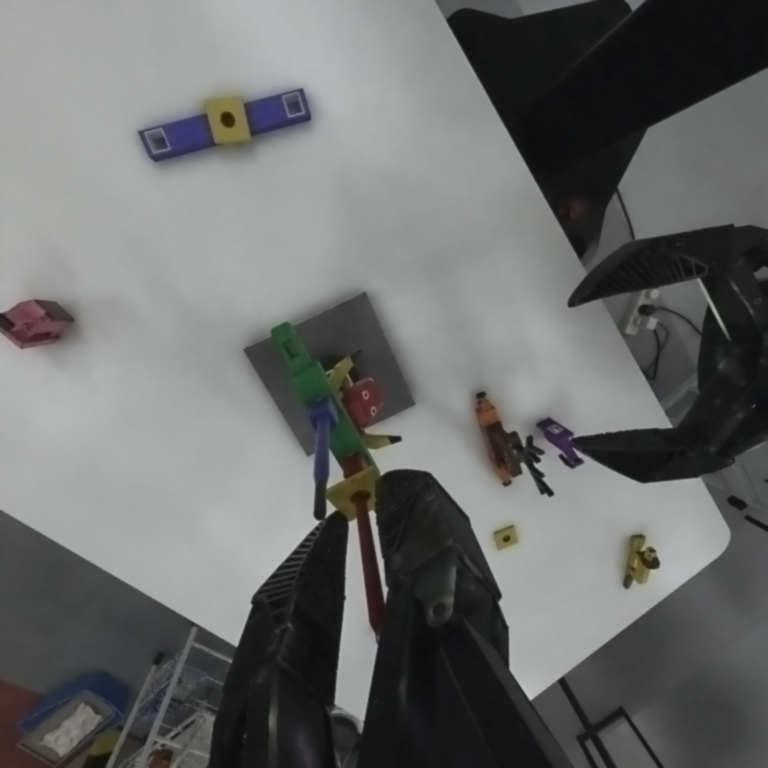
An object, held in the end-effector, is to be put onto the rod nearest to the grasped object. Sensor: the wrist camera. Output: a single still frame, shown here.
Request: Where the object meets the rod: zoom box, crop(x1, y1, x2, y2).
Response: crop(310, 410, 430, 530)
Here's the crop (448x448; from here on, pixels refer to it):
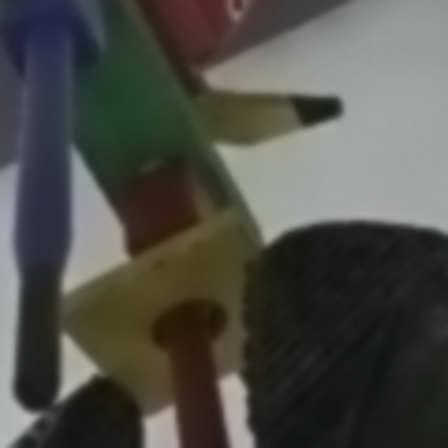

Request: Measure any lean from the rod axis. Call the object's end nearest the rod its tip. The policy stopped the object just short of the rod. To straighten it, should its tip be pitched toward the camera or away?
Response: Its tip should be pitched away from the camera.

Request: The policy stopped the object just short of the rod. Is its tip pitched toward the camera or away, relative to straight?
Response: Its tip is pitched toward the camera.

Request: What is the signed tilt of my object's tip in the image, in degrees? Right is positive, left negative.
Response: -5°
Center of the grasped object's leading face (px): x=184, y=307
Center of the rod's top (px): x=176, y=261
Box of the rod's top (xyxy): [121, 211, 230, 310]
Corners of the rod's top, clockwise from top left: x=121, y=249, x=194, y=211, x=230, y=272, x=159, y=310
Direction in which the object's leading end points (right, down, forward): [-0.27, -0.52, 0.81]
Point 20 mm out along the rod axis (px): x=189, y=342
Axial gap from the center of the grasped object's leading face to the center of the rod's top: 11.6 mm
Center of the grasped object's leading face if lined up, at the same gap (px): x=183, y=306
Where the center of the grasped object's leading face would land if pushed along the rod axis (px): x=178, y=262
